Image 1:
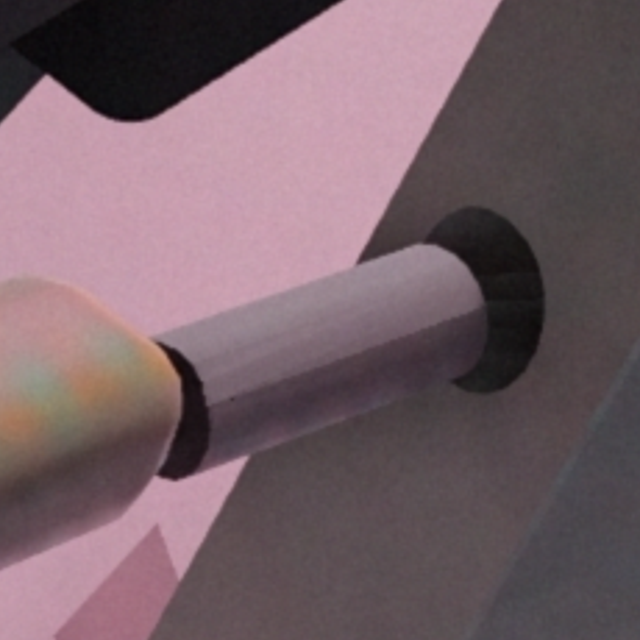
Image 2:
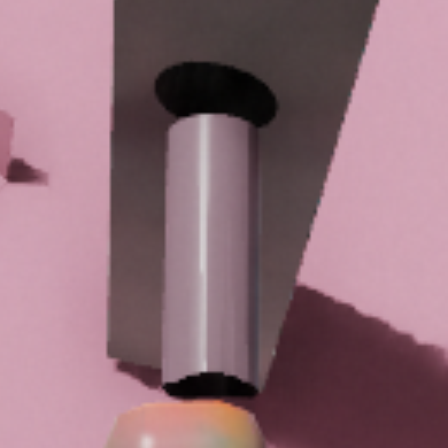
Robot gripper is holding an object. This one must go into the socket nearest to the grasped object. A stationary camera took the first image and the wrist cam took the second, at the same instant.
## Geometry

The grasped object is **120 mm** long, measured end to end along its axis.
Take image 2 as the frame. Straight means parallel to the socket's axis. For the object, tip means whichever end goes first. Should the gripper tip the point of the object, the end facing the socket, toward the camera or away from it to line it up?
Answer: Away from it
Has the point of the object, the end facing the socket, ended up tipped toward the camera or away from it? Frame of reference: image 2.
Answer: Toward the camera
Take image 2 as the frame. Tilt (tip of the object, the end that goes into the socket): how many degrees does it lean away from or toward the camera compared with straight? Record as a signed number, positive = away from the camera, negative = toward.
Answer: -5°
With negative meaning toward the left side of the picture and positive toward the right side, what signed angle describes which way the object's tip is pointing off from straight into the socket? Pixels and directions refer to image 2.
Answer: -13°
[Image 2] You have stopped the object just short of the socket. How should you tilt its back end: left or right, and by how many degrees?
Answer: Left, 13°
